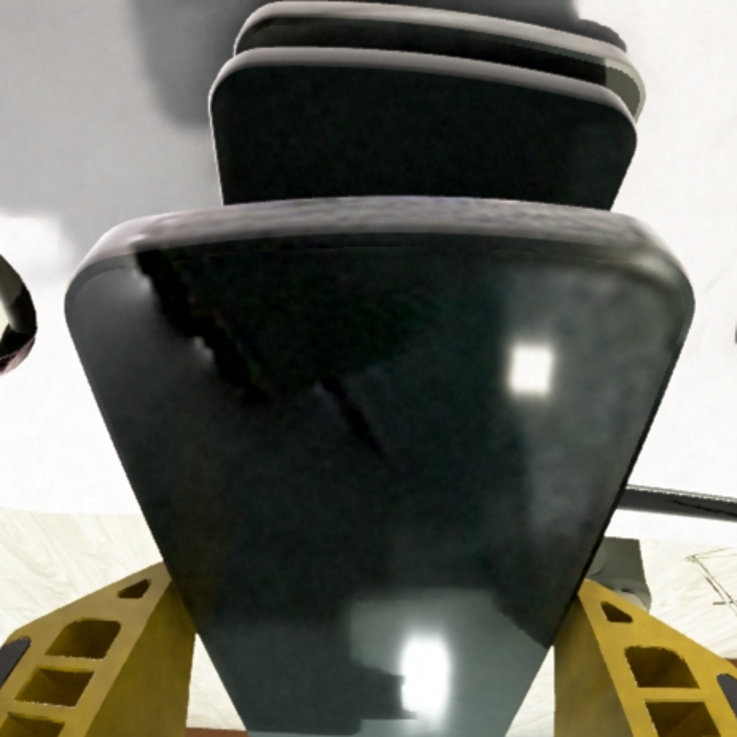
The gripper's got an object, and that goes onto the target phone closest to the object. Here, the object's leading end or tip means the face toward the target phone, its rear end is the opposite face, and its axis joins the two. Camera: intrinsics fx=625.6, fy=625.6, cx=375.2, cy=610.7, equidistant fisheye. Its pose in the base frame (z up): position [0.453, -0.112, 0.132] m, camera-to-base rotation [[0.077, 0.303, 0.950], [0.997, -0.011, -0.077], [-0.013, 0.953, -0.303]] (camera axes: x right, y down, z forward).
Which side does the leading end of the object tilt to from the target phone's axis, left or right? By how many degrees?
1 degree right
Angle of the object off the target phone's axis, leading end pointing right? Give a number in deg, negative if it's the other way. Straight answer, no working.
+1
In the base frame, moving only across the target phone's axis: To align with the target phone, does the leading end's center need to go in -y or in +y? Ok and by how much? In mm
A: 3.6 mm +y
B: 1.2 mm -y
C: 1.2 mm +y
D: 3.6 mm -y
A
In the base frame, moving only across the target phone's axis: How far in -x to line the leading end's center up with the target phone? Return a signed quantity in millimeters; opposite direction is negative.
-4.7
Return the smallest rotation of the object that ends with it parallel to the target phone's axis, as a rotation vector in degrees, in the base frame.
[0, 14, 0]
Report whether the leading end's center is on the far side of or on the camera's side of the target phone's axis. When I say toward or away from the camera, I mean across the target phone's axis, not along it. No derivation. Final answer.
Camera's side
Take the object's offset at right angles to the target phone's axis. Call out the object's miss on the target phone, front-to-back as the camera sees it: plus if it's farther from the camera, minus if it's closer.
-4.5 mm
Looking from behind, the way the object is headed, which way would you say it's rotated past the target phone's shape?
Counterclockwise.
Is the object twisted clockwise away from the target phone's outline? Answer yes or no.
No
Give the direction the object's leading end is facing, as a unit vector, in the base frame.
[0.24, 0.00, -0.97]
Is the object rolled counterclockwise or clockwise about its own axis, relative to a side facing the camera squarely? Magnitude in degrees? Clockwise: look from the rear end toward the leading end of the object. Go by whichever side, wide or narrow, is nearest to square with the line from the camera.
1 degree counterclockwise
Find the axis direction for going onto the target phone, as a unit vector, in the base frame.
[0.00, 0.00, -1.00]
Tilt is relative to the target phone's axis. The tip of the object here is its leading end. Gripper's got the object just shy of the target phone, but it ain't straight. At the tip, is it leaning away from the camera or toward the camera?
Away
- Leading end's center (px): (376, 572)
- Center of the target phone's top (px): (394, 372)
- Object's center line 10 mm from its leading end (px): (374, 615)
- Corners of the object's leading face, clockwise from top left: (77, 213), (682, 221), (495, 719), (257, 712)
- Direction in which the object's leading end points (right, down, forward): [0.03, -0.85, 0.52]
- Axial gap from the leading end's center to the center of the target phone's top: 54.7 mm
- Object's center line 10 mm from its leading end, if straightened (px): (375, 620)
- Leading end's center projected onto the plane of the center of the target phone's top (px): (379, 360)
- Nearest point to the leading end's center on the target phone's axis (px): (395, 580)
